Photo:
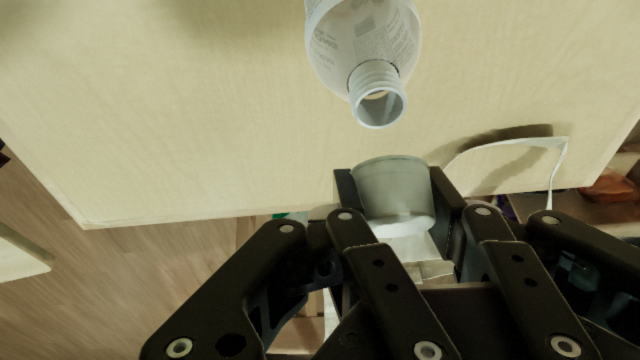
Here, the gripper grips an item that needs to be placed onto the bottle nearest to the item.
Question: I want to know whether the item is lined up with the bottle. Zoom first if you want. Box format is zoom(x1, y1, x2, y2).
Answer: zoom(230, 10, 470, 250)
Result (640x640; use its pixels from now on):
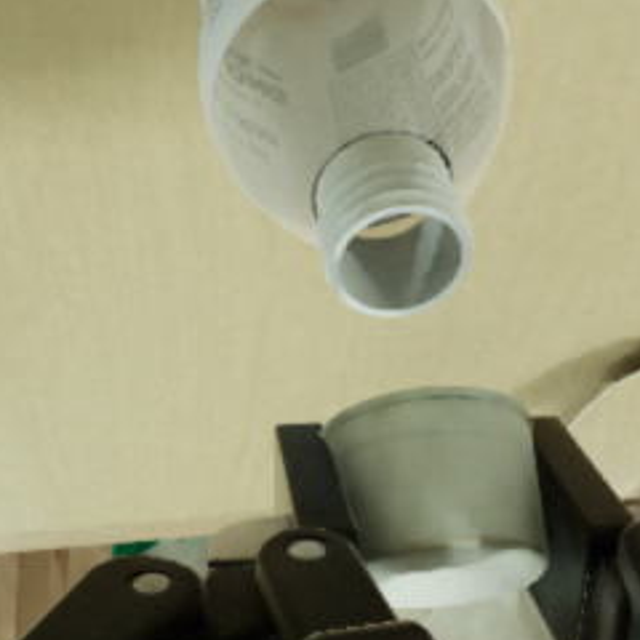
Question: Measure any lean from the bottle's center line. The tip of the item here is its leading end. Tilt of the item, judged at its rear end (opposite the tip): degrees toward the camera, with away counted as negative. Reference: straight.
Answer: -16°
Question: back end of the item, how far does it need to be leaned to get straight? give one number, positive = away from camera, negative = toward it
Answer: -16°
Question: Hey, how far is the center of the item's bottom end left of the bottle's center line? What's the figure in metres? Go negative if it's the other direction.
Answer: +0.0030
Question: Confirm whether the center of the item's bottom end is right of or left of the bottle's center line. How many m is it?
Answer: left, 0.0030 m
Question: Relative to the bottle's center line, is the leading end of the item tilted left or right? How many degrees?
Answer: right, 6 degrees
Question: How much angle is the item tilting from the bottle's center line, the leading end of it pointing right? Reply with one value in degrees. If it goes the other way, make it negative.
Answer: +6
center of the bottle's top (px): [400, 263]
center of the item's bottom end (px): [422, 433]
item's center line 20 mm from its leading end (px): [437, 558]
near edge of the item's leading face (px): [406, 387]
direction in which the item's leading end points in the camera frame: [-0.04, -0.91, 0.40]
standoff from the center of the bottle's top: 0.0394 m
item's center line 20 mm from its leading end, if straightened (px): [447, 539]
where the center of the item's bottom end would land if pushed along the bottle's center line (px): [383, 267]
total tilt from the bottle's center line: 17 degrees
